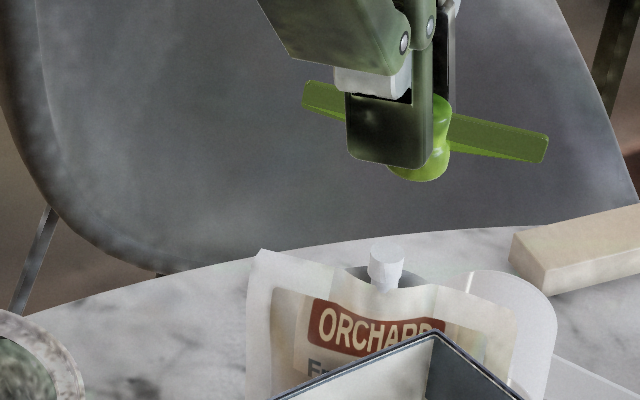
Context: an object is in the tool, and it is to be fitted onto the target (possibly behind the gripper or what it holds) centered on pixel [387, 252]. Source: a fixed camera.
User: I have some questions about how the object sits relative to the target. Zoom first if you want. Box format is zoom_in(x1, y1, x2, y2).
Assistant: zoom_in(280, 100, 510, 330)
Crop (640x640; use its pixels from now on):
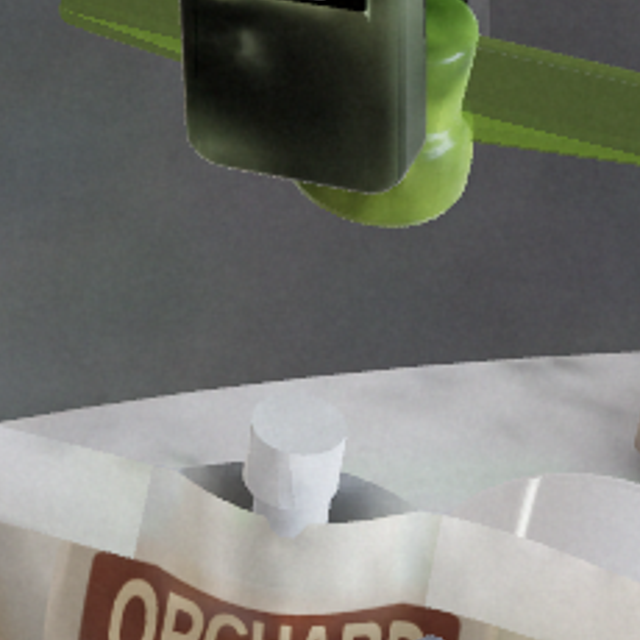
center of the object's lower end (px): (369, 179)
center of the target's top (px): (299, 423)
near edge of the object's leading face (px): (360, 236)
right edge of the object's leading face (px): (456, 198)
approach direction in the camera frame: [-0.09, 0.78, 0.62]
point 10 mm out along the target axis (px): (311, 347)
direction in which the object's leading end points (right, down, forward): [-0.16, 0.74, 0.66]
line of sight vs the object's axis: 50.8°
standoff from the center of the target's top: 34 mm
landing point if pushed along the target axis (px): (325, 444)

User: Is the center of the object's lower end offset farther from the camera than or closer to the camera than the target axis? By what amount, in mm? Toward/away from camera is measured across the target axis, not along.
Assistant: closer, 3 mm

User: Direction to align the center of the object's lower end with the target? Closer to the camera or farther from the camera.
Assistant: farther

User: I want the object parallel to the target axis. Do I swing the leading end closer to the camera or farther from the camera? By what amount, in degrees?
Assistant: closer, 2.6°
